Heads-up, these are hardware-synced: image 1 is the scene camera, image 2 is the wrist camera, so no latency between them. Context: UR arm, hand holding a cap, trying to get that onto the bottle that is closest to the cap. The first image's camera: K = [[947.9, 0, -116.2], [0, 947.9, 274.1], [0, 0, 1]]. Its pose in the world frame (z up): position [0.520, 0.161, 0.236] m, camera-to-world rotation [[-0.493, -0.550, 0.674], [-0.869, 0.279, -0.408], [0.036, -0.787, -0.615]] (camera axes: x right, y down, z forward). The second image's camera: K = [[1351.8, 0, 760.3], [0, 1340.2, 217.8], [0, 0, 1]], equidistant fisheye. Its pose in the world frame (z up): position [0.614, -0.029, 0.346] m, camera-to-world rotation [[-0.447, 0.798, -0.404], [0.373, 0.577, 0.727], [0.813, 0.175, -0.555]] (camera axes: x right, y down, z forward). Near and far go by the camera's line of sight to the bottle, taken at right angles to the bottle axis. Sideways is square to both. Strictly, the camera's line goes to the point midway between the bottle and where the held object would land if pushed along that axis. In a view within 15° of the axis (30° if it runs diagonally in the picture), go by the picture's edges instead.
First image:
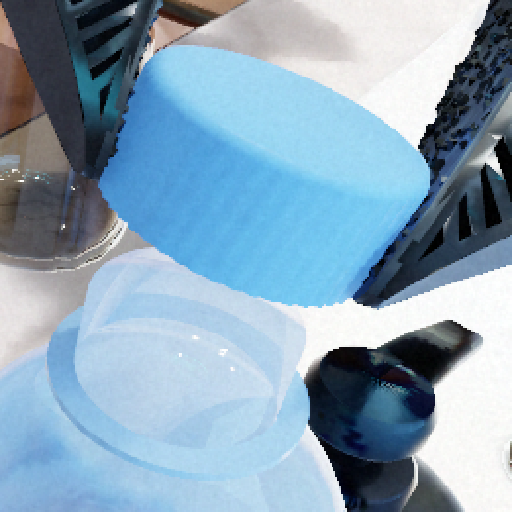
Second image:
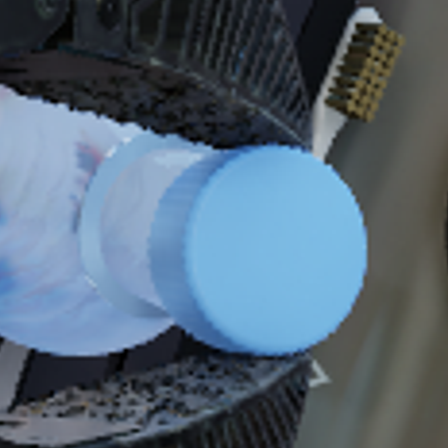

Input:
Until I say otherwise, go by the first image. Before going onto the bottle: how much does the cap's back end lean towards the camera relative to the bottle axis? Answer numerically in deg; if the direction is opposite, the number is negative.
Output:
-8
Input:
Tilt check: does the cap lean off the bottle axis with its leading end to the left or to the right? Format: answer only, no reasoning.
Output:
Left
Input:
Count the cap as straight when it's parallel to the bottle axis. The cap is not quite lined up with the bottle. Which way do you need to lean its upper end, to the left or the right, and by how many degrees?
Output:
To the left, 11°
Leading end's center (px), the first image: [225, 219]
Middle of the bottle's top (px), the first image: [195, 310]
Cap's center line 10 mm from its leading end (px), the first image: [271, 141]
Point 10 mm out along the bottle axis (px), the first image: [216, 242]
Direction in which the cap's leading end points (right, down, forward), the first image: [-0.27, 0.79, 0.56]
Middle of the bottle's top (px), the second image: [197, 236]
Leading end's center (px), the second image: [239, 250]
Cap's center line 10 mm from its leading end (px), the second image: [268, 250]
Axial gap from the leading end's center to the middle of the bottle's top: 13 mm
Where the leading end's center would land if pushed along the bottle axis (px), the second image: [195, 234]
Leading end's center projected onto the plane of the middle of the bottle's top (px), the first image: [197, 309]
